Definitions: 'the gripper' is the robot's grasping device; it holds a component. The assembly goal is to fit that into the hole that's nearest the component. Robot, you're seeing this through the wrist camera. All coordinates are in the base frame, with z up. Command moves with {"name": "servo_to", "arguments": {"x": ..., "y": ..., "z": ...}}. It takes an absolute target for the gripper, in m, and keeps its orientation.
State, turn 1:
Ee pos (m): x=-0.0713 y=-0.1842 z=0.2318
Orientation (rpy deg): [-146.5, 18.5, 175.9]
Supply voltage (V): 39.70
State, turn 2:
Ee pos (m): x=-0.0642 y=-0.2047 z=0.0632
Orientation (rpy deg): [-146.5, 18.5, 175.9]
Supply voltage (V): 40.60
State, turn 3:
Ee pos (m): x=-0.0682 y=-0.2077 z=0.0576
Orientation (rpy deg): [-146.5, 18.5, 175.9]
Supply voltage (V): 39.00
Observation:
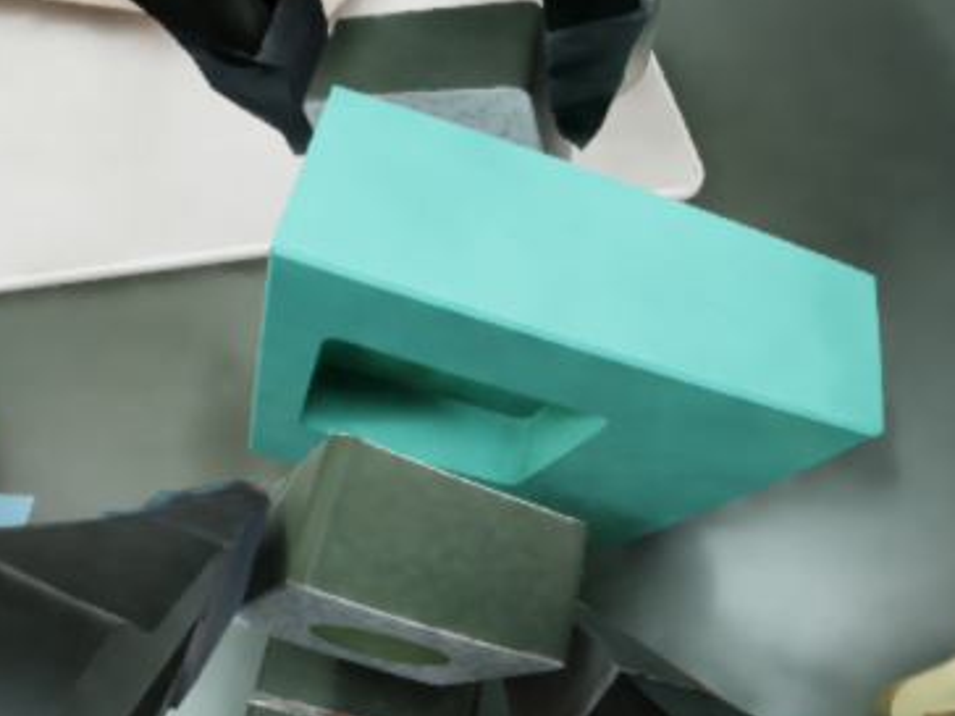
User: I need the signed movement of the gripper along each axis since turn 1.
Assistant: x=0.0031 y=-0.0235 z=-0.1742
